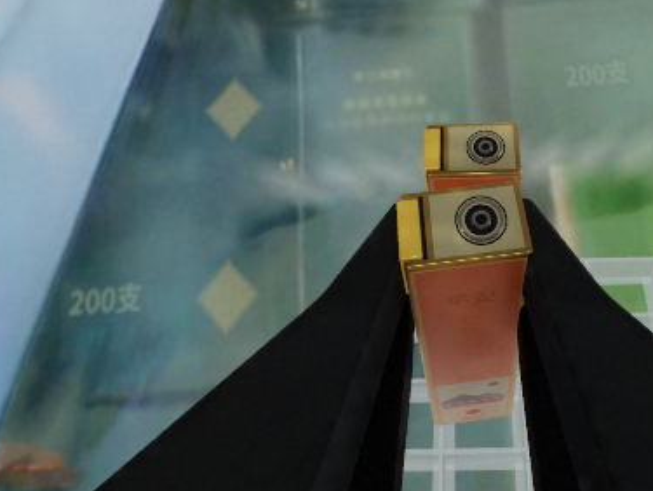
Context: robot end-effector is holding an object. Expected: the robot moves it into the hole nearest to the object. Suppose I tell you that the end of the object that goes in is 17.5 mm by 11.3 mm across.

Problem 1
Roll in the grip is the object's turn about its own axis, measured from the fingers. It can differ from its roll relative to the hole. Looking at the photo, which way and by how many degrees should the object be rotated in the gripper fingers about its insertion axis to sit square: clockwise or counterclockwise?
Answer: clockwise, 7°
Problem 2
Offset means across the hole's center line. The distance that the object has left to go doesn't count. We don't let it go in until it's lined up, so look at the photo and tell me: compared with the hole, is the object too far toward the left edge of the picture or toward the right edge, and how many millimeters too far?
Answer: Toward the left edge, 2.7 mm
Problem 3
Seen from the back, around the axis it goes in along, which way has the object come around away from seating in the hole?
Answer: Counterclockwise
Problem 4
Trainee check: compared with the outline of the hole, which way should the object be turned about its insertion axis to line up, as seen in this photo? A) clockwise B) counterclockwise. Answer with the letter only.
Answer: A
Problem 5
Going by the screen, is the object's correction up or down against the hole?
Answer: The correction is down on the screen.
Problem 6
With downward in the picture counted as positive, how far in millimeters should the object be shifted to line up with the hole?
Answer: +2.6 mm
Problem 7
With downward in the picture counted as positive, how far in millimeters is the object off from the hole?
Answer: -2.6 mm
